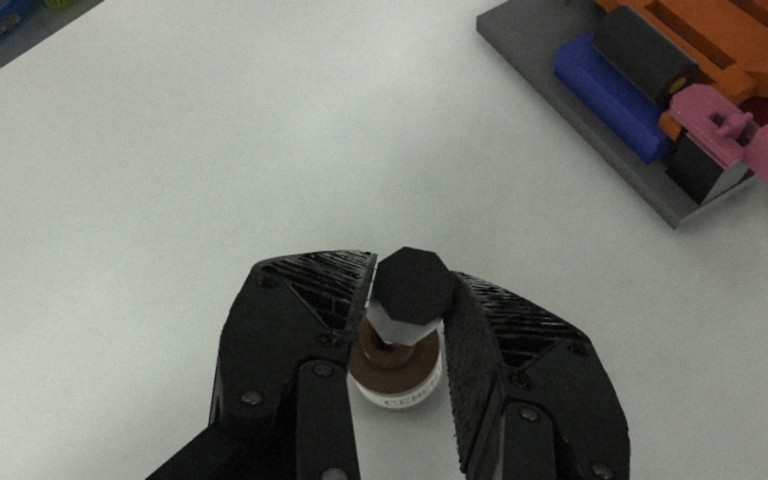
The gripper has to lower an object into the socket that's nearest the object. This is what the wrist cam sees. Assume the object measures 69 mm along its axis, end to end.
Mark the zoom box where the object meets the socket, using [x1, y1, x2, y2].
[340, 280, 440, 380]
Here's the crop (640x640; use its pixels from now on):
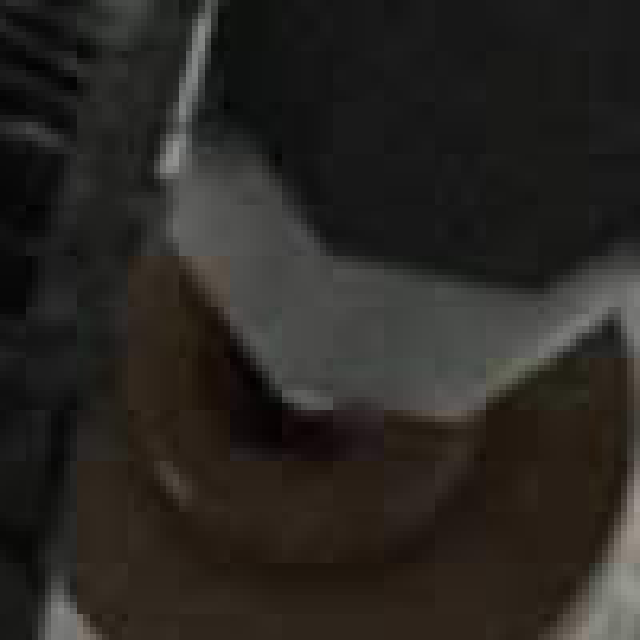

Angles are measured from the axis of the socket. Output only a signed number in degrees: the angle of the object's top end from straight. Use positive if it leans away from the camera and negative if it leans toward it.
-9.5

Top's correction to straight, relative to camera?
9.5° away from the camera.

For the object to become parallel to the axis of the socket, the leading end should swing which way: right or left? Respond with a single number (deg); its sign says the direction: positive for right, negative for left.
9.6

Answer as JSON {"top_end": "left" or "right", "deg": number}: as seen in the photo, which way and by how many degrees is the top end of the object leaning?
{"top_end": "right", "deg": 9.6}

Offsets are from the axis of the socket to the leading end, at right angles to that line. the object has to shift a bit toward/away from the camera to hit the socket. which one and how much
away, 3 mm

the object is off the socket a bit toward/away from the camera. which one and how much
toward, 3 mm

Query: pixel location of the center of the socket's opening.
(302, 344)

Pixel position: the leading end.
(309, 380)

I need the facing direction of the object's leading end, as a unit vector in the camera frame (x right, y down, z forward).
[-0.10, 0.37, 0.92]

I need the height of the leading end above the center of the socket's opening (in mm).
1

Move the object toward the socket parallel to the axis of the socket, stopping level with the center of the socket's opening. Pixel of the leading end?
(311, 385)

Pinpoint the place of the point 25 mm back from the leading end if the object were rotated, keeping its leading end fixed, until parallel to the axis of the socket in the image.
(261, 233)

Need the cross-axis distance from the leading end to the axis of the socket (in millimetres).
3
